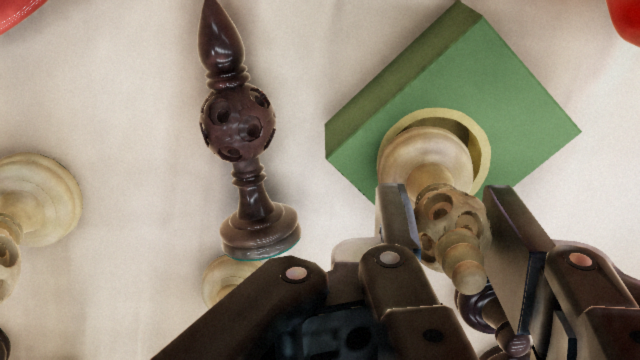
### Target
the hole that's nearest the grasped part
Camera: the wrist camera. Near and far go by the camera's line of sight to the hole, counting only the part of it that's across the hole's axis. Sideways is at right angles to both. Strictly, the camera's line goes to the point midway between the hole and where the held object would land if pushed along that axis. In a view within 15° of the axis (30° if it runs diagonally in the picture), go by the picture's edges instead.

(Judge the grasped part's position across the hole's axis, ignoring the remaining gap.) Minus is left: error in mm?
-3.8 mm
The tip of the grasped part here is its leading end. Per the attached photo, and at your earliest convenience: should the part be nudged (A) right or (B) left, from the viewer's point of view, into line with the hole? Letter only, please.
A
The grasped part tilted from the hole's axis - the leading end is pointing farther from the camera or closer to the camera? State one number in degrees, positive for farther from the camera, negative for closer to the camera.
-0.2
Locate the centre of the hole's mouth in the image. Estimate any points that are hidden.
[433, 161]
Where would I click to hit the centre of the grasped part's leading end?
[423, 168]
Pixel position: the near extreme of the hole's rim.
[415, 120]
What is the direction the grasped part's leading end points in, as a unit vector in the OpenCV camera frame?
[0.00, -0.40, 0.91]
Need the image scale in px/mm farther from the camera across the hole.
2.9
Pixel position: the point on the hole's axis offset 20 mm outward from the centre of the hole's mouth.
[445, 187]
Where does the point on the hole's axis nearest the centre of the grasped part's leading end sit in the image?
[435, 165]
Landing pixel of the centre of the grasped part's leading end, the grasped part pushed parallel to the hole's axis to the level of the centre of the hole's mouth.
[422, 165]
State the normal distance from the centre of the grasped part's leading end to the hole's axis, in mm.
3.8 mm
